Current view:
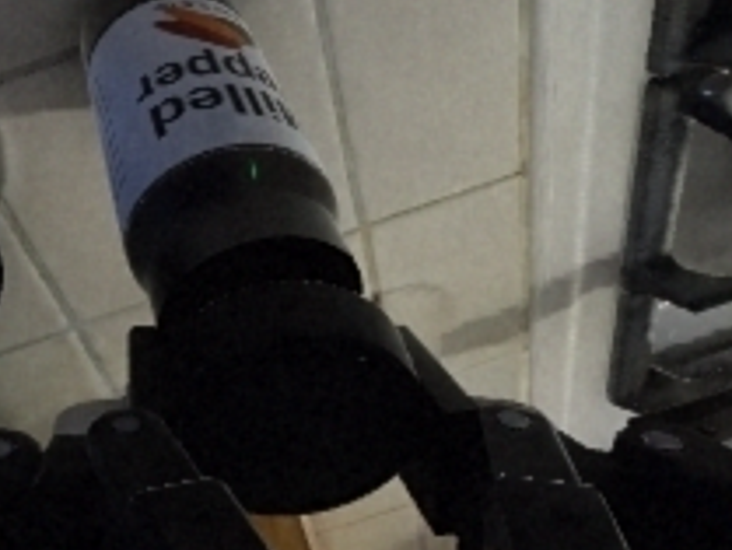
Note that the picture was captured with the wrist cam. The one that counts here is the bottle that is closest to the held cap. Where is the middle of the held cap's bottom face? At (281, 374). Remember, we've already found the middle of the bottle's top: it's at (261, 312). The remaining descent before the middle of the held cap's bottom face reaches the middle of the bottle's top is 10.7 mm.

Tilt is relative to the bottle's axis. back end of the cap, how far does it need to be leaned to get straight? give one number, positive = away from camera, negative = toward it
+11°
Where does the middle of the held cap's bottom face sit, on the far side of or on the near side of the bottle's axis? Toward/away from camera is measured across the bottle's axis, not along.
Far side
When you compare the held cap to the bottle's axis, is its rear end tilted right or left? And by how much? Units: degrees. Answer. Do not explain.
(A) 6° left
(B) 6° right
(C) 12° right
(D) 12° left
A
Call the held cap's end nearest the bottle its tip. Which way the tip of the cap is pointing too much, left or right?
It points too much to the right.
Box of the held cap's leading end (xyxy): [158, 278, 405, 457]
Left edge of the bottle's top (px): (160, 347)
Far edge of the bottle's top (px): (282, 370)
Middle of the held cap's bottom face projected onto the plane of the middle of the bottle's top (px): (264, 329)
